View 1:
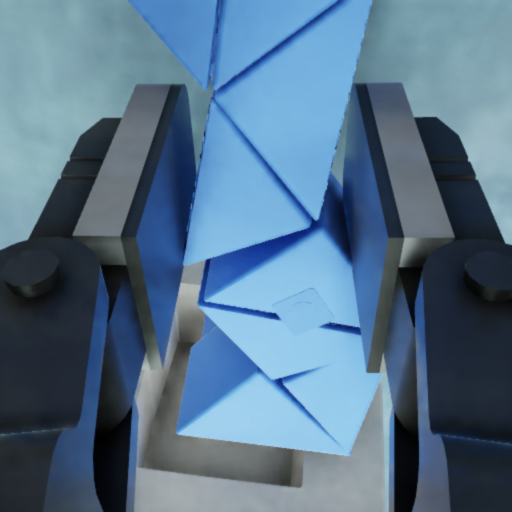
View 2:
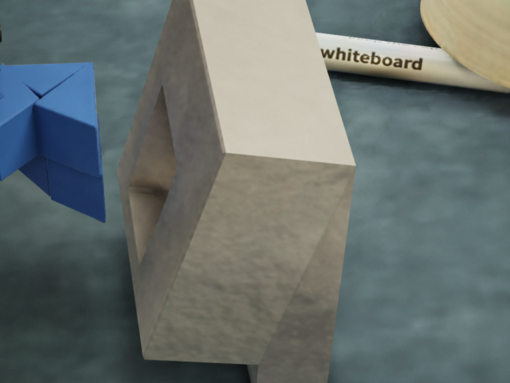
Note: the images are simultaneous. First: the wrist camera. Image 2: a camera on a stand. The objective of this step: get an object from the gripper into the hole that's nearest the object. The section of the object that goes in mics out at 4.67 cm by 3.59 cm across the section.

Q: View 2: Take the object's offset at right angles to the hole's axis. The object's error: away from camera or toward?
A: Away from the camera.
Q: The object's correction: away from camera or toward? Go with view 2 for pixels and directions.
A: Toward the camera.
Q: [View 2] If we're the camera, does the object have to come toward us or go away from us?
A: toward us
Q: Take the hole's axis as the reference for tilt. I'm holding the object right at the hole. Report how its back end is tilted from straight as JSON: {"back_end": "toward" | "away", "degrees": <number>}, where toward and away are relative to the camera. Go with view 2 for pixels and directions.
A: {"back_end": "away", "degrees": 12}
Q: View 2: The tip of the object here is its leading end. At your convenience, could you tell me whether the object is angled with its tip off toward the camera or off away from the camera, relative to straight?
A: Toward
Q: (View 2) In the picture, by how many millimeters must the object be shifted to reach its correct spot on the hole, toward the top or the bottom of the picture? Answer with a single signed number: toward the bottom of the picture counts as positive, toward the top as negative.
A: +10 mm
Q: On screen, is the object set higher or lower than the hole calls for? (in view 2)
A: higher
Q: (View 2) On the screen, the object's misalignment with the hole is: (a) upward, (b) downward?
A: (a) upward
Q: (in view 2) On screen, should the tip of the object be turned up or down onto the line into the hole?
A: down
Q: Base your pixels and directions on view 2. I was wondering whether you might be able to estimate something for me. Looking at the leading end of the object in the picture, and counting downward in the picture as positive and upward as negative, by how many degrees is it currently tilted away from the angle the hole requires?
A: -10°
